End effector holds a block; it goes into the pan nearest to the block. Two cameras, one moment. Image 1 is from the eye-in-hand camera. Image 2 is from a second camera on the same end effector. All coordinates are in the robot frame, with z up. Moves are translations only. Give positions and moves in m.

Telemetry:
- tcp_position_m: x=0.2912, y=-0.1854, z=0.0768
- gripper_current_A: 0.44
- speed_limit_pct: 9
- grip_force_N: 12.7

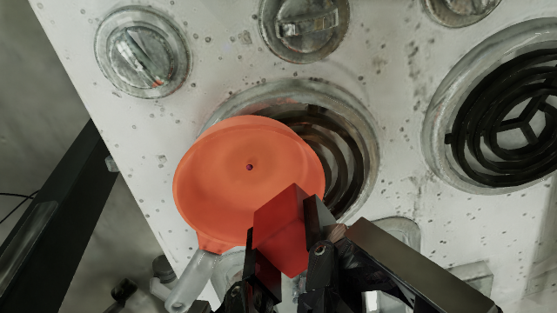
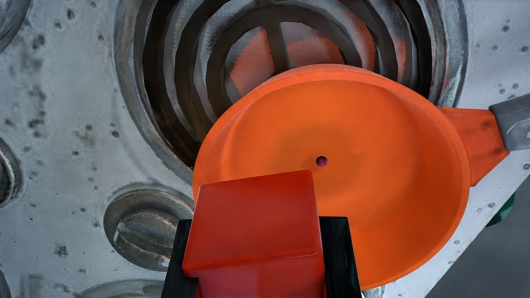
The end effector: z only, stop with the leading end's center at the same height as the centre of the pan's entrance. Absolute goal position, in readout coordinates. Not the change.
x=0.2912, y=-0.1854, z=0.0542
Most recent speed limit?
9%
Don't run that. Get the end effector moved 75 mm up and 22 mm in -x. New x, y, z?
x=0.2692, y=-0.1854, z=0.1518
